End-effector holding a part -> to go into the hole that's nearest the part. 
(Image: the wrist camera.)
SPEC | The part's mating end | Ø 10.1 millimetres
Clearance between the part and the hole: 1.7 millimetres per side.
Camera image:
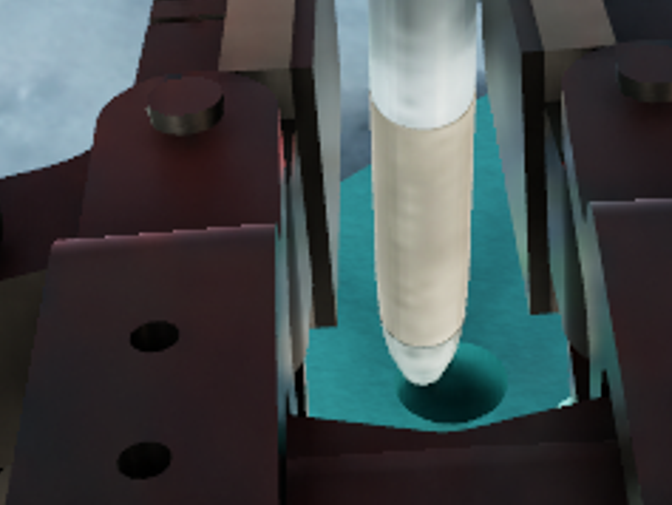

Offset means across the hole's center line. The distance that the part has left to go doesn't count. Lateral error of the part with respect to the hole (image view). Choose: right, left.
Left
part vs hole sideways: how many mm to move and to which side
3.3 mm, right
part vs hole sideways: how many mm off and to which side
3.3 mm, left
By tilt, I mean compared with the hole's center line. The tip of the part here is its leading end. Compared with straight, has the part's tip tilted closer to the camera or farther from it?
Farther from the camera.
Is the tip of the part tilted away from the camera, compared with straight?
Yes
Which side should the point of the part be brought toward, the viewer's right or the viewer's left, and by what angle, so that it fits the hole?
The viewer's right, 2°
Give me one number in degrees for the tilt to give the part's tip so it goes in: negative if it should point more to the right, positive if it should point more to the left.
-2°
